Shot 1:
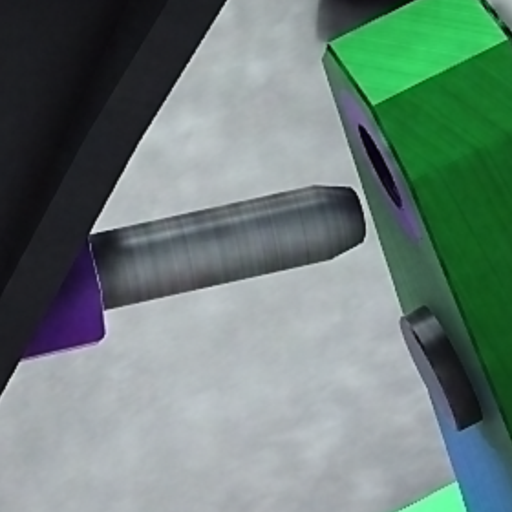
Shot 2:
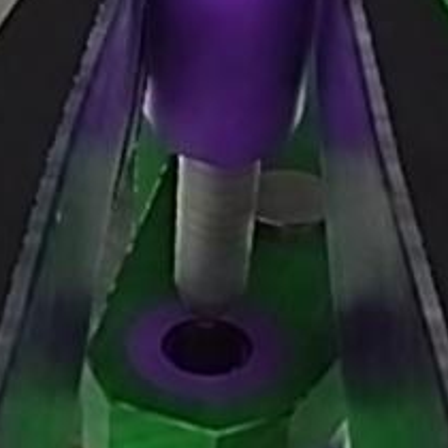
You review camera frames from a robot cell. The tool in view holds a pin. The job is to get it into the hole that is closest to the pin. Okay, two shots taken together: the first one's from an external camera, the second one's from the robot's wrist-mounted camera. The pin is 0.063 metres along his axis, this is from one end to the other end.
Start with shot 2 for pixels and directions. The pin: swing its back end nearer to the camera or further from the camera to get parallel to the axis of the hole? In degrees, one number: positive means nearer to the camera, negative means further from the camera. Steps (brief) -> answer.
If it were straight, the pin would be seen about 53° from end-on
It's seen about 37° from end-on
Its back end leans 53 - 37 = 16° nearer to the camera, so its leading end points further from the camera
=> -16

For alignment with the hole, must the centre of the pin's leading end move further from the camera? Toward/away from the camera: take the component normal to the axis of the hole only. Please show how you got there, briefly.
Shot 2: leading end at [209, 298], hole at [207, 347]
Shot 1: leading end at [358, 214], hole at [381, 166]
Let g be the gap along the axis, d the offset away from shot 2's camera, and s the offset to the right in shot 2
s ≈ -0.1 mm
In shot 2 it looks 5.6 mm out along the axis: 0.77 g + 0.63 d = 5.6
In shot 1 it looks 3.3 mm across the axis (down is positive): 0.92 d - 0.39 s = 3.3
Solving: g = 4.4 mm, d = 3.5 mm
=> no

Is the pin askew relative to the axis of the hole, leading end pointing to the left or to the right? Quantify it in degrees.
1° left

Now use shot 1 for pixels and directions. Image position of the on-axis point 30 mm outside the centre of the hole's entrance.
[124, 299]

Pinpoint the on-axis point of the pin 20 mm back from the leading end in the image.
[172, 255]

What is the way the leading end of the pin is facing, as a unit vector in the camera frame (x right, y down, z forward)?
[0.97, -0.21, 0.14]

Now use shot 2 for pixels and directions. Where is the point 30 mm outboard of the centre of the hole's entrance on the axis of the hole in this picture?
[220, 115]

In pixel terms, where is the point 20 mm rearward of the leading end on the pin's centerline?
[218, 179]

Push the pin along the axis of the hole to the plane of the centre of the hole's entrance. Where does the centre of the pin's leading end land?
[207, 327]

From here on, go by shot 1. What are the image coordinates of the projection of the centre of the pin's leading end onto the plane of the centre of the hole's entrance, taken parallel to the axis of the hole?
[394, 195]
